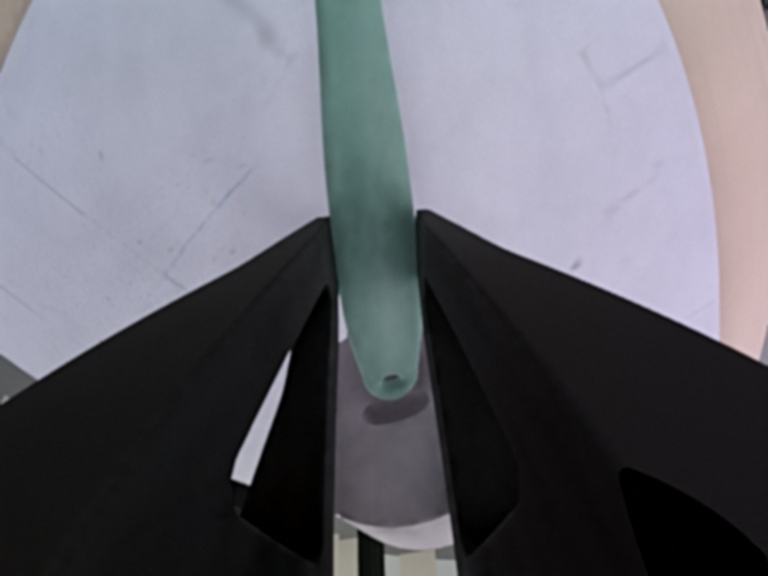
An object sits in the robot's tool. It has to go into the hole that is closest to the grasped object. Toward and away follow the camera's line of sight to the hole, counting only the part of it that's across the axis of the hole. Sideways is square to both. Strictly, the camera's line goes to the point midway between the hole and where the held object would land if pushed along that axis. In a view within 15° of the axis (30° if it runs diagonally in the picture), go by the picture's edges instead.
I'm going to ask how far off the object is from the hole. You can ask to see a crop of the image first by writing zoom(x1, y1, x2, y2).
zoom(190, 180, 520, 510)
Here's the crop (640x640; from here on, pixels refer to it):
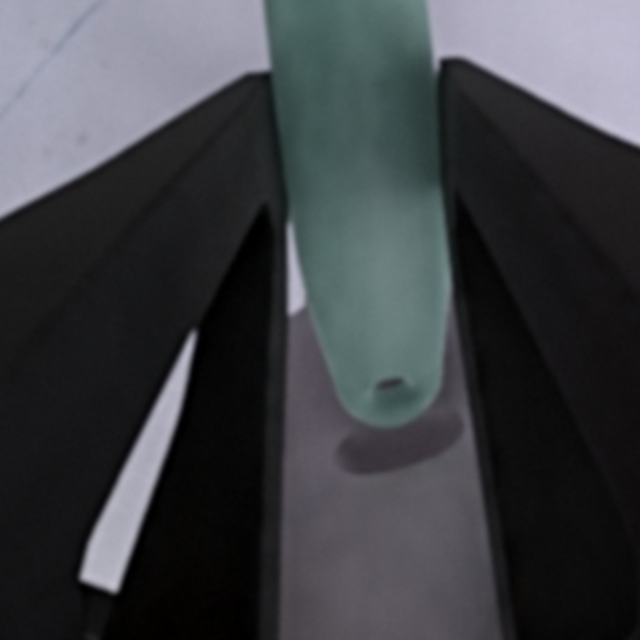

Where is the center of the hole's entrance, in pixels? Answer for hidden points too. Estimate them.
(398, 441)

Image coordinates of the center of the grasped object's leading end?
(393, 421)

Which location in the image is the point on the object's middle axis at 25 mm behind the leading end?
(378, 286)

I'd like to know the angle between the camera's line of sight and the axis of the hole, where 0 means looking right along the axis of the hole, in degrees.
32

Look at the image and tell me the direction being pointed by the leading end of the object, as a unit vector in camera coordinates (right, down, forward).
[0.09, 0.85, 0.52]

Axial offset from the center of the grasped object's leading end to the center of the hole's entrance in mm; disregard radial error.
2 mm

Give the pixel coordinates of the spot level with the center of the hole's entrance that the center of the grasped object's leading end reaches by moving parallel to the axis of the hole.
(397, 429)

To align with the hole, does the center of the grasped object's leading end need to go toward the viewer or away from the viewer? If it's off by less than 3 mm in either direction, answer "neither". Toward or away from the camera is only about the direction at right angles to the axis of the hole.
neither

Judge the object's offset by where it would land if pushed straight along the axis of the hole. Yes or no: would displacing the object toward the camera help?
Yes

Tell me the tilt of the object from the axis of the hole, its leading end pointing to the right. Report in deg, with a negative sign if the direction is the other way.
-13

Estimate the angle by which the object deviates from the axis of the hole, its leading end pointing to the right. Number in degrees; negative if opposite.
-13

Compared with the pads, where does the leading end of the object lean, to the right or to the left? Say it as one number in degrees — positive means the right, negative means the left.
2

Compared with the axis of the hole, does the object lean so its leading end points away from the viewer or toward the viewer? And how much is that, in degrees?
7 degrees toward

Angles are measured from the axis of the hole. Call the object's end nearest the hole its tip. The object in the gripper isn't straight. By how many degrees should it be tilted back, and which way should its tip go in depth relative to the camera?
7°, tip away from the camera

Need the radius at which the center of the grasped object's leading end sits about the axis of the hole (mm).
2
